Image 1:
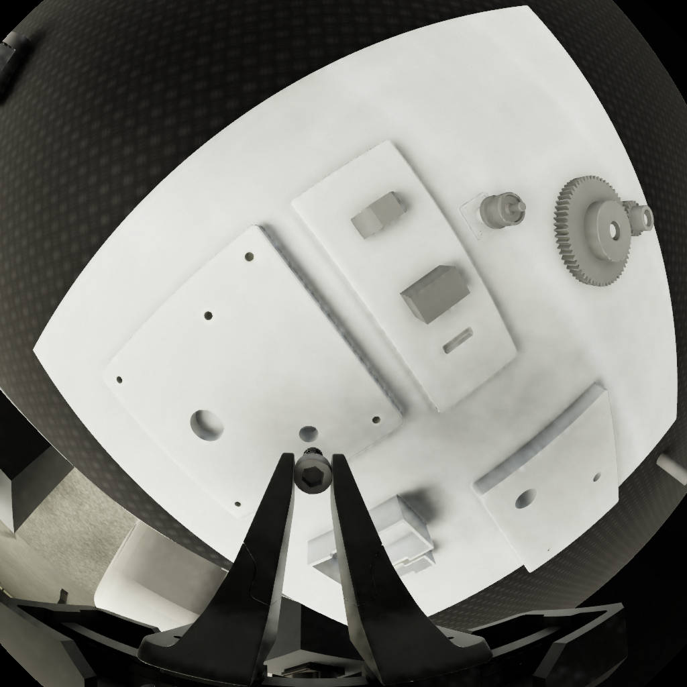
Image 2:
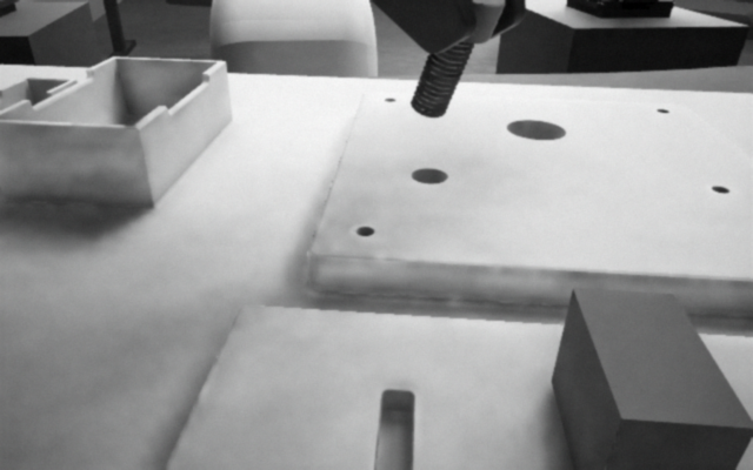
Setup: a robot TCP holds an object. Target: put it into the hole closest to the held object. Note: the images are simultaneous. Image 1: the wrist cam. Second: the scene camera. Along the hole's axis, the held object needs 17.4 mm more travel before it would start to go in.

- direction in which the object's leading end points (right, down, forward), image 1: [-0.10, 0.11, 0.99]
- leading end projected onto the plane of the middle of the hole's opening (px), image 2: (423, 177)
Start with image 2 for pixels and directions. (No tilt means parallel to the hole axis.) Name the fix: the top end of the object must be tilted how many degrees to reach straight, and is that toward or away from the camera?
13.7 degrees away from the camera
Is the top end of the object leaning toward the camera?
Yes
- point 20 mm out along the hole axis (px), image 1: (307, 459)
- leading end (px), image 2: (427, 108)
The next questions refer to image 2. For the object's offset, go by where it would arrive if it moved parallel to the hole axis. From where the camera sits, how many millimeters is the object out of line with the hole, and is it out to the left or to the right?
1.5 mm, to the left
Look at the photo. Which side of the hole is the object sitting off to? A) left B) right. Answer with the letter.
A
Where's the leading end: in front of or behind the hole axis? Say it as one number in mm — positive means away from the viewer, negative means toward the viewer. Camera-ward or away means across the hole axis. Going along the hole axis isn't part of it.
-1.5
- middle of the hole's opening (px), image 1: (308, 434)
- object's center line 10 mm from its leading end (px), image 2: (443, 70)
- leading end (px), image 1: (312, 456)
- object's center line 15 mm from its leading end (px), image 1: (312, 466)
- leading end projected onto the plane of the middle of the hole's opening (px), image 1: (313, 434)
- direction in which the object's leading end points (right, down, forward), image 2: [-0.27, 0.67, 0.69]
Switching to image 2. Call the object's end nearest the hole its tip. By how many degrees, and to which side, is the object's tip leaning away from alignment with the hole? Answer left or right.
16.2 degrees, left
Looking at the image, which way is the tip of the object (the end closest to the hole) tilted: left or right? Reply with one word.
left
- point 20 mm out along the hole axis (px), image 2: (435, 95)
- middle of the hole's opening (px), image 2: (429, 175)
